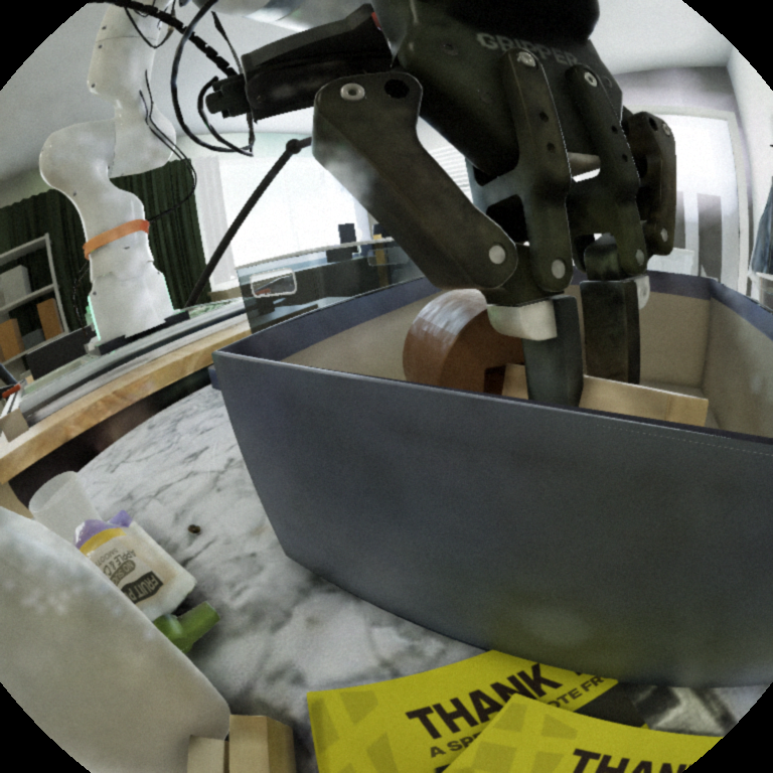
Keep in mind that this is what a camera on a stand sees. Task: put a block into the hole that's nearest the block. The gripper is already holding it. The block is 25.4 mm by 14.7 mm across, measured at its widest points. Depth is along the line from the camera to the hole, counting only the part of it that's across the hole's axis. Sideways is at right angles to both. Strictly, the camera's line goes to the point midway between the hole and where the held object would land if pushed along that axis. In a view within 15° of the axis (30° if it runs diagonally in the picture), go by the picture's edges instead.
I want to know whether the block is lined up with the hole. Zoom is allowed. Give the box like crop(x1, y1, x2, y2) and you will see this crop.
crop(450, 260, 740, 550)
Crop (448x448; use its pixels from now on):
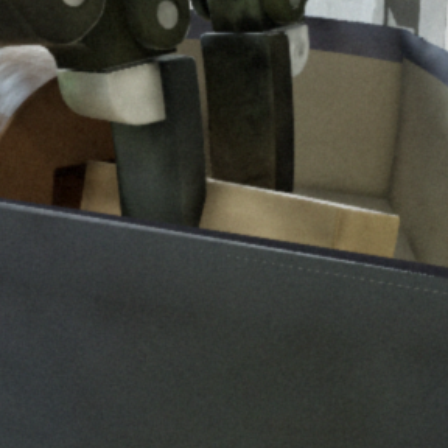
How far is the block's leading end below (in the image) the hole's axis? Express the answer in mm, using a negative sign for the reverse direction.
-3.5
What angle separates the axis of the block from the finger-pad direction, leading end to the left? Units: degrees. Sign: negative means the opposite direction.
0
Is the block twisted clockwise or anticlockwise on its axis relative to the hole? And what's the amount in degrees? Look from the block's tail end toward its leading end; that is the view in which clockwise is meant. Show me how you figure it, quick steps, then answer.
Across its leading end, its midline runs from (116, 217) to (124, 165)
Matched to the hole, that would run from (121, 217) to (119, 165)
So it's rolled about 13° clockwise
Final answer: 13 degrees clockwise
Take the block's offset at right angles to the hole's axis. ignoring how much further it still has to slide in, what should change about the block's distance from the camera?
make it closer
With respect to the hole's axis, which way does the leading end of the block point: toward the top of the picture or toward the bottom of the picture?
down
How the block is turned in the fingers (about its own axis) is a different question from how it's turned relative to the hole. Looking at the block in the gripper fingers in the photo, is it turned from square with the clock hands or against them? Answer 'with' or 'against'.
with
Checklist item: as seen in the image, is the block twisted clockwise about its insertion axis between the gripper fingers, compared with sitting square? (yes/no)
Yes
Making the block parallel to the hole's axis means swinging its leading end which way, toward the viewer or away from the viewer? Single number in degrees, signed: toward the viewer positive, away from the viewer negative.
10
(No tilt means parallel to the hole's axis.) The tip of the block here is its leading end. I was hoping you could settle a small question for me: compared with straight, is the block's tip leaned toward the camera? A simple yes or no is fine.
No
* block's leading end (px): (120, 191)
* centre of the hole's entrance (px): (93, 189)
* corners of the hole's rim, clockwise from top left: (53, 168), (132, 155), (127, 207), (50, 224)
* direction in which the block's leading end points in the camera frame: [-0.19, -0.15, 0.97]
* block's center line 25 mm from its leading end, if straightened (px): (181, 229)
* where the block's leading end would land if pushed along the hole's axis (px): (108, 184)
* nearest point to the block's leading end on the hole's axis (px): (105, 196)
